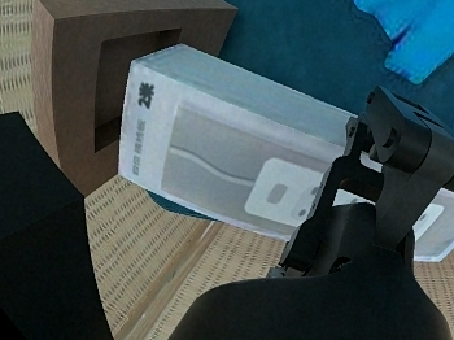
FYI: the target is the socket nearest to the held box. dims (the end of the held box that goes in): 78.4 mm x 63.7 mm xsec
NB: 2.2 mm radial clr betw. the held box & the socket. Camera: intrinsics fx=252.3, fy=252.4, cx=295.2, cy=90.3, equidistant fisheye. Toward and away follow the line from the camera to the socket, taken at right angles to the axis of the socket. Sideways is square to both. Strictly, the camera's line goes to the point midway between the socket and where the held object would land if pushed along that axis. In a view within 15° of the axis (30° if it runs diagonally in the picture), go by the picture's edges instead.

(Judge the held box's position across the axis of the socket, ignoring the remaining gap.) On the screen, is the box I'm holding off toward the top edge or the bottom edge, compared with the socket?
bottom
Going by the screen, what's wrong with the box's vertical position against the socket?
It's low
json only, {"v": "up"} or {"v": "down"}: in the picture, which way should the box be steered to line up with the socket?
{"v": "up"}
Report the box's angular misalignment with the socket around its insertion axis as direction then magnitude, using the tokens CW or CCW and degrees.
CW 6
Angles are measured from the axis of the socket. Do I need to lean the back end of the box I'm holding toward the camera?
Yes.
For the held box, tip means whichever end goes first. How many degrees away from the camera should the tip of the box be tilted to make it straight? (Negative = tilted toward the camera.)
7°
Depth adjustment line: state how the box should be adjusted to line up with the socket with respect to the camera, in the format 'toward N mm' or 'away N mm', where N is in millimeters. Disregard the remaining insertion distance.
toward 4.6 mm
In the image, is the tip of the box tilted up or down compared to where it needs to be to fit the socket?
down
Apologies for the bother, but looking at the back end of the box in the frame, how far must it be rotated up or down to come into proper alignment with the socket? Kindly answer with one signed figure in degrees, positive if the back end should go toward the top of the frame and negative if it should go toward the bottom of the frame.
-13°
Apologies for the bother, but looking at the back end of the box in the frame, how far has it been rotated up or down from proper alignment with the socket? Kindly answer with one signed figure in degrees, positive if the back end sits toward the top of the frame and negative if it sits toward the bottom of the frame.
+13°
